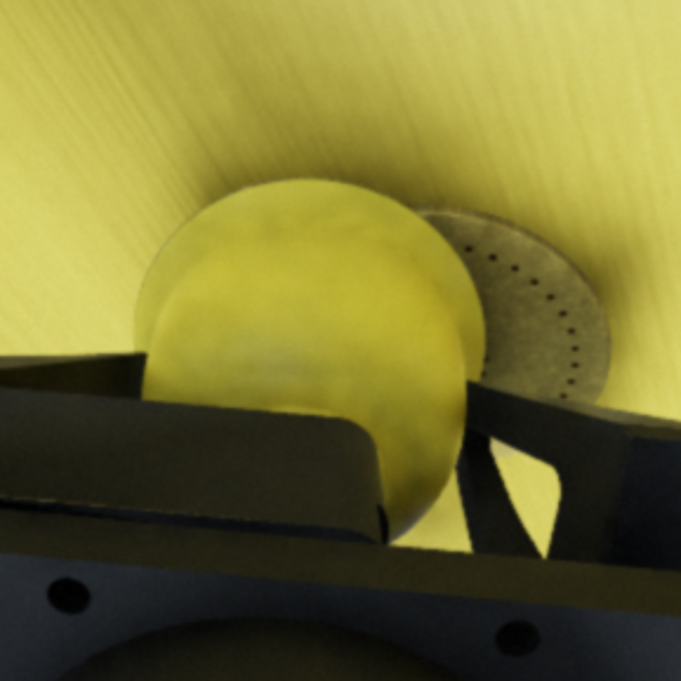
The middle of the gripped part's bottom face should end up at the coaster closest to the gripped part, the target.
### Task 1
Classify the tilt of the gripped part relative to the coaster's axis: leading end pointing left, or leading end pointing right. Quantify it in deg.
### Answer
9.9° left
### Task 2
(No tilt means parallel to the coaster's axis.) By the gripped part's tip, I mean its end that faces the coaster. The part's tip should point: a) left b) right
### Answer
b
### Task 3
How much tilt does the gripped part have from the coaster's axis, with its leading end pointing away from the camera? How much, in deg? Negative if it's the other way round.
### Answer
19.1
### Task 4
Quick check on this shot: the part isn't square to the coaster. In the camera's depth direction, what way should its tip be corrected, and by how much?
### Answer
Toward the camera, 19.1°
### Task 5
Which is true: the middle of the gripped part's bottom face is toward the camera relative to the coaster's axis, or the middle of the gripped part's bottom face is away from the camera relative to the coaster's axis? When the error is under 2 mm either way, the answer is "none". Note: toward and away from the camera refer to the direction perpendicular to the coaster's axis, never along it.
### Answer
toward
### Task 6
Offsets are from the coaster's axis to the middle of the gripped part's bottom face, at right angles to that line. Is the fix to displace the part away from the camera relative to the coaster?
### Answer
Yes
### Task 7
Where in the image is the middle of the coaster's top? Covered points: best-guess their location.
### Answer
(425,356)
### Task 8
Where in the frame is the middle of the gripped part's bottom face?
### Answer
(306,349)
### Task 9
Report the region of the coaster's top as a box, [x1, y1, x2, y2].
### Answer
[265, 213, 611, 462]
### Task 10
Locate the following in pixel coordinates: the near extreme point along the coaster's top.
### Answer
(472,218)
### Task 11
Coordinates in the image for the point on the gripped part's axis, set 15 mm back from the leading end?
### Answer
(304,378)
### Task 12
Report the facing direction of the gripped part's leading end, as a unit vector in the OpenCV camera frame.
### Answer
[0.05, -0.37, 0.93]
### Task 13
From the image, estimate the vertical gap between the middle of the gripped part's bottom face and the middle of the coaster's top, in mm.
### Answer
18.0
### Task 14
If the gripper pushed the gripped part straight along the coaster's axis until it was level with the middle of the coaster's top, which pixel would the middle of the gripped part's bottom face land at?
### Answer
(322,305)
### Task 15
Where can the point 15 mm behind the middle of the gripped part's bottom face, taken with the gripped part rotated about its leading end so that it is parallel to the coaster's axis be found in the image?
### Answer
(291,391)
